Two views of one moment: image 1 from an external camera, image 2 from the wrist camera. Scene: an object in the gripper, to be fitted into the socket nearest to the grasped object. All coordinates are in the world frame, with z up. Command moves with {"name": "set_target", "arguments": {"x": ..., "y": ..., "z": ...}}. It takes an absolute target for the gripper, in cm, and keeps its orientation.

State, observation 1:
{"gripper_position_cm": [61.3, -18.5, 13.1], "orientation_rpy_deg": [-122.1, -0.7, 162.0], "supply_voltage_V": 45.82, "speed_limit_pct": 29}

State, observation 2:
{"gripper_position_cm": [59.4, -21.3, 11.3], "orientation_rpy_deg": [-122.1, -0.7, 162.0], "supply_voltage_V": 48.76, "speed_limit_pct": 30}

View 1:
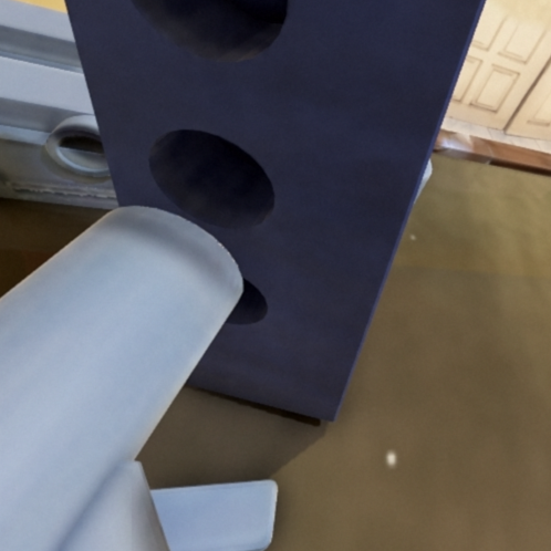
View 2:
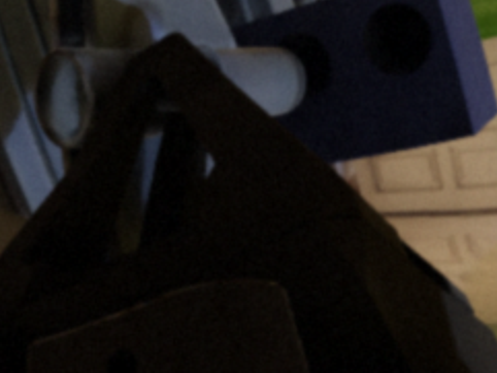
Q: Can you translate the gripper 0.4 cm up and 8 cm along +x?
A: {"name": "set_target", "arguments": {"x": 67.4, "y": -21.3, "z": 11.7}}
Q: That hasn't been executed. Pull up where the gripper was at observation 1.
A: [61.3, -18.5, 13.1]
